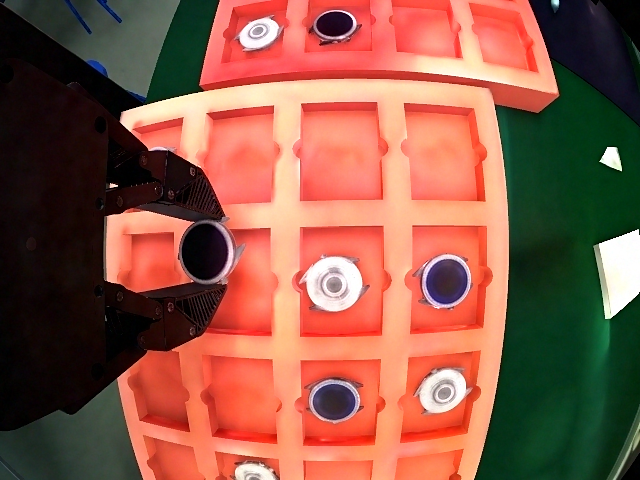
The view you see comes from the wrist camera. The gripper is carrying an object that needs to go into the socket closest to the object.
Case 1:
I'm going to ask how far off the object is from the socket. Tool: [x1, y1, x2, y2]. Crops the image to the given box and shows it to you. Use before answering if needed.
[60, 100, 390, 430]
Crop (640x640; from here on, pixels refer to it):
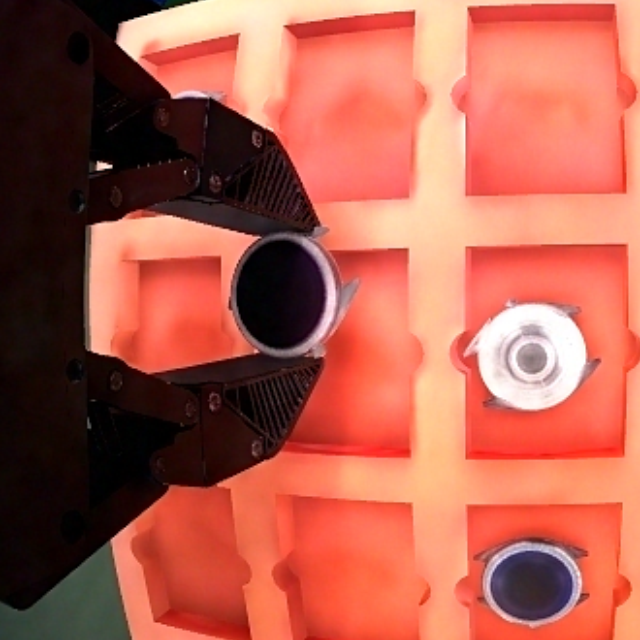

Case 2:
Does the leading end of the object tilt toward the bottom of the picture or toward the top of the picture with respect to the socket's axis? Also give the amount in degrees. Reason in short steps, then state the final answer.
Leading end at (293, 294)
10 mm back along its center line: (279, 294)
If it were straight, that would be at (281, 295)
The difference has a component of 1.1 px toward the top of the picture
At about 3.07 px/mm, that's 1.1 / 3.07 = 0.4 mm
Its back end leans asin(0.4 / 10) = 2° that way, so its leading end points toward the bottom of the picture
Answer: 2° down

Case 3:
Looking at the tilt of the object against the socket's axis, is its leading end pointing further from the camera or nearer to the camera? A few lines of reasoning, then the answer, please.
If it were straight, the object would be seen about 25° from end-on
It's seen about 30° from end-on
Its back end leans 30 - 25 = 5° further from the camera, so its leading end points nearer to the camera
Answer: Nearer

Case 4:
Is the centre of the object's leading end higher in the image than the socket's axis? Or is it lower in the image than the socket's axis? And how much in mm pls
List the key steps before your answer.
Leading end at (293, 294), socket at (334, 354)
Gap along the axis ≈ 29.2 mm
Pushed straight in, it lands at (325, 294)
Its miss has a component of 61.4 px toward the top of the picture
Scale that way ≈ 2.59 px/mm
Offset = 61.4 / 2.59 = 23.7 mm
Answer: 23.7 mm higher
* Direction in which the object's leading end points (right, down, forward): [0.16, 0.05, 0.99]
